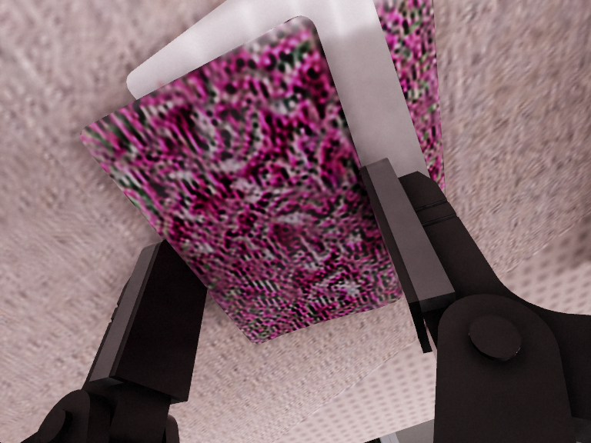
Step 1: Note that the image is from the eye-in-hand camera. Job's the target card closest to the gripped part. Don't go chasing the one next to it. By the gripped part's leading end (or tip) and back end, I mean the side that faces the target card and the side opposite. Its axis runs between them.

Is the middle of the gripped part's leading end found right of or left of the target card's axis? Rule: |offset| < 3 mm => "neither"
Left

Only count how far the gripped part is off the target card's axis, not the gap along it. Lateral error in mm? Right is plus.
-17.5 mm

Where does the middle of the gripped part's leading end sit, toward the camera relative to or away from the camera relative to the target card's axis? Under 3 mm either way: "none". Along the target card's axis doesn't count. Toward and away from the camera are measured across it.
Away

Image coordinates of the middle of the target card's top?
[318, 167]

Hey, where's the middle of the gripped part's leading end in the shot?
[274, 230]

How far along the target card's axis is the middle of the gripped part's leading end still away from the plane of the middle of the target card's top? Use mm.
8.3 mm
